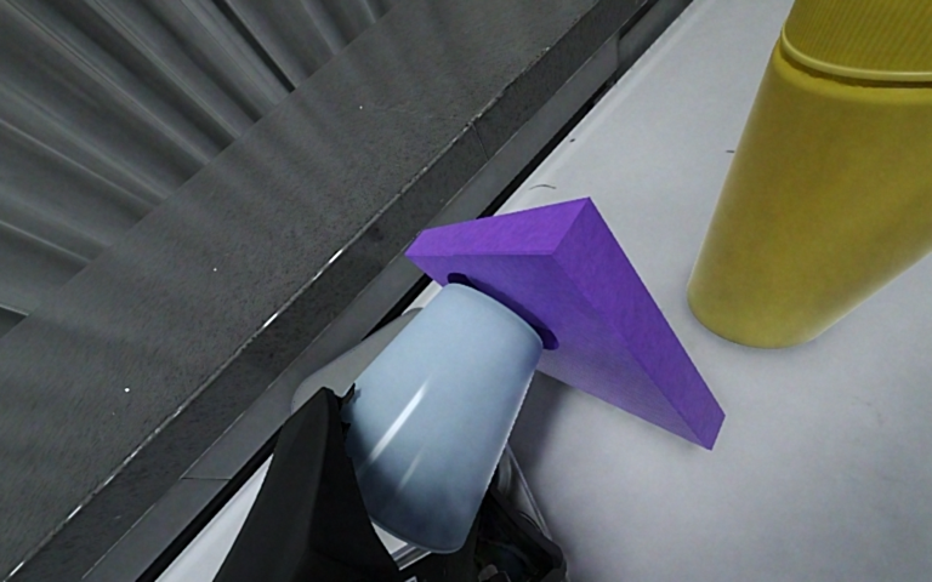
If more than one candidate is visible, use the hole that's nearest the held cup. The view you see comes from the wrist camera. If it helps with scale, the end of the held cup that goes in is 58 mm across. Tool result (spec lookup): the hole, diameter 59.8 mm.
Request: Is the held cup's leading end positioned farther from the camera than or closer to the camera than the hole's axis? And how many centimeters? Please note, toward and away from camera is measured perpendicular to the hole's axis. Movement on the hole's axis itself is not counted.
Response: Can't tell exactly from this view: probably between 0.2 cm farther and 1.2 cm farther. I'd look again from closer, or from another side.

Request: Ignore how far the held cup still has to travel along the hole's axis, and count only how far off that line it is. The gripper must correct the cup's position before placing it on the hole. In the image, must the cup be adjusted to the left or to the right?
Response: To the right

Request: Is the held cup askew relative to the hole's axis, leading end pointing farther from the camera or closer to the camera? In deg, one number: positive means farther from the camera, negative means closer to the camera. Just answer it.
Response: 1

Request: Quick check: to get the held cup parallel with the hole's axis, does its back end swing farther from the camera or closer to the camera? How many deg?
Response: 1° farther
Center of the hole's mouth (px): (499, 312)
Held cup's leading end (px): (493, 316)
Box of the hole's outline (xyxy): [447, 272, 559, 350]
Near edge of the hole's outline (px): (510, 297)
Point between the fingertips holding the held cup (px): (390, 430)
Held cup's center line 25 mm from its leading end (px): (464, 359)
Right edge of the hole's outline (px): (555, 349)
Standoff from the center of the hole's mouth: 0.1 cm
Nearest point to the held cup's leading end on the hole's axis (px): (497, 315)
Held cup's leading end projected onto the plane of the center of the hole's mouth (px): (495, 313)
